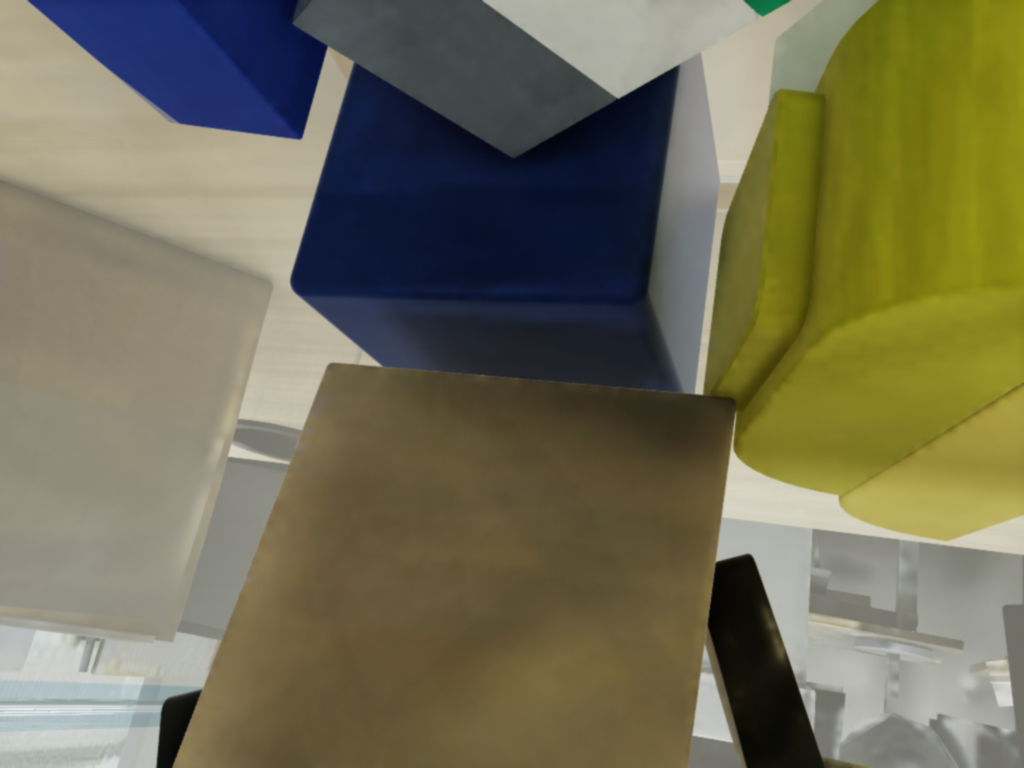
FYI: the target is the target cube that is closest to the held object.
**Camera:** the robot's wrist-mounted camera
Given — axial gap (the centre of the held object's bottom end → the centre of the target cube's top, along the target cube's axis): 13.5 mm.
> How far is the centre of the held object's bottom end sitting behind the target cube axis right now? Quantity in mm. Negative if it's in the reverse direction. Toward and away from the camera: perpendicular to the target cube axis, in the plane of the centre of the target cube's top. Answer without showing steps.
-0.4

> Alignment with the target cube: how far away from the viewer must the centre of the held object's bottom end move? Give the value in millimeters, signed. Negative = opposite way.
+0.4

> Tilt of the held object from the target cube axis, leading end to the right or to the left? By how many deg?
2° right

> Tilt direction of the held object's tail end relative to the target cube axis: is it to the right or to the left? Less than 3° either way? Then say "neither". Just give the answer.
neither

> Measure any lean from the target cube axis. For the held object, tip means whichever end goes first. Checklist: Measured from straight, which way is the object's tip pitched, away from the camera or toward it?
The tip is pitched 6° away from the camera.

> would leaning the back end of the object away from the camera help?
yes

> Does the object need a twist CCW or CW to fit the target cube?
It needs a 9° twist CCW.
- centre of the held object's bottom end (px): (540, 459)
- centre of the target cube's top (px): (507, 367)
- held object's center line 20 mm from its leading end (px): (513, 592)
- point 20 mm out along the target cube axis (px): (483, 493)
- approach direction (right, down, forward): [0.18, -0.93, 0.31]
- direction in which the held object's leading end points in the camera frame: [0.20, -0.89, 0.42]
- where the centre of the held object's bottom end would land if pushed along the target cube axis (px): (555, 375)
